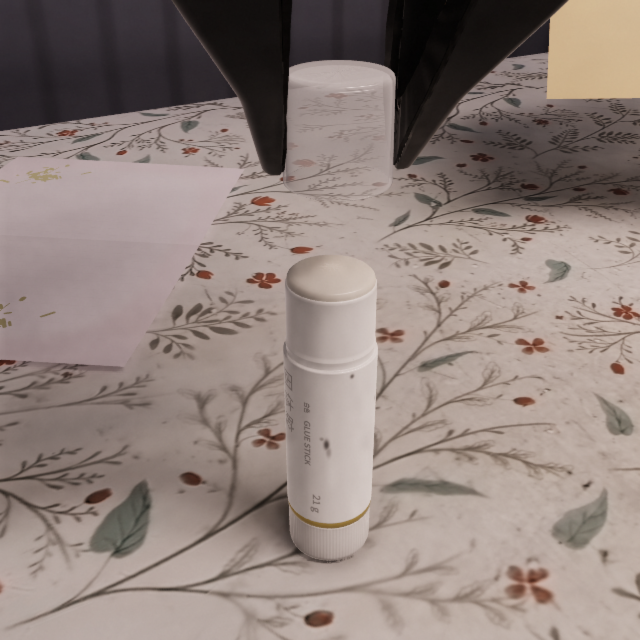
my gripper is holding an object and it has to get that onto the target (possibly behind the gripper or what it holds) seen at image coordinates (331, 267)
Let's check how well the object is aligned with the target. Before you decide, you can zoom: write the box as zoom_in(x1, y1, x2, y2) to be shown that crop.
zoom_in(140, 10, 480, 350)
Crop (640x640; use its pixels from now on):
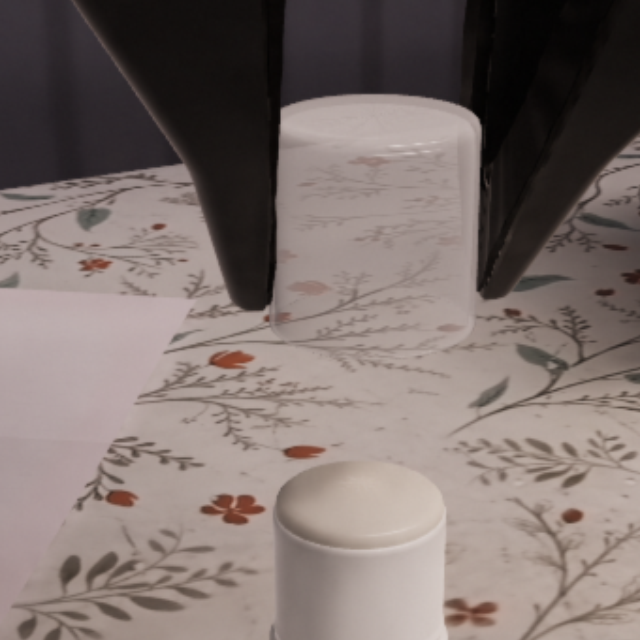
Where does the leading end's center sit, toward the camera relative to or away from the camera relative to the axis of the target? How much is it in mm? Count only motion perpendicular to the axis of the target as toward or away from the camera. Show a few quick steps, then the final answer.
Leading end at (372, 321), target at (359, 484)
Gap along the axis ≈ 22.5 mm
Pushed straight on, it lands at (370, 481)
Its miss has a component of 3.0 px away from the camera
Scale that way ≈ 3.37 px/mm
Offset = 3.0 / 3.37 = 0.9 mm
=> Away, 0.9 mm
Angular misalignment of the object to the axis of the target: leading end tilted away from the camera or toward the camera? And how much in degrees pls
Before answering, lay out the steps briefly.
If it were straight, the object would be seen about 69° from end-on
It's seen about 69° from end-on
Its upper end leans 69 - 69 = 0°
=> 0 degrees
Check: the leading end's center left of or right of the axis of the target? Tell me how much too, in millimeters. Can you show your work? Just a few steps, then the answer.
Leading end at (372, 321), target at (359, 484)
Gap along the axis ≈ 22.5 mm
Pushed straight on, it lands at (370, 481)
Its miss has a component of 10.8 px right
Scale that way ≈ 7.46 px/mm
Offset = 10.8 / 7.46 = 1.4 mm
=> Right, 1.4 mm
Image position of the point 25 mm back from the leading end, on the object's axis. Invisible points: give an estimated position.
(374, 119)
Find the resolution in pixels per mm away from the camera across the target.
3.4
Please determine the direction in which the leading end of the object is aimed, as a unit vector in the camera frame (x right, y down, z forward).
[0.00, 0.86, 0.51]
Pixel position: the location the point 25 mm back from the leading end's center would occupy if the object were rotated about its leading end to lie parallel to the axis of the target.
(374, 119)
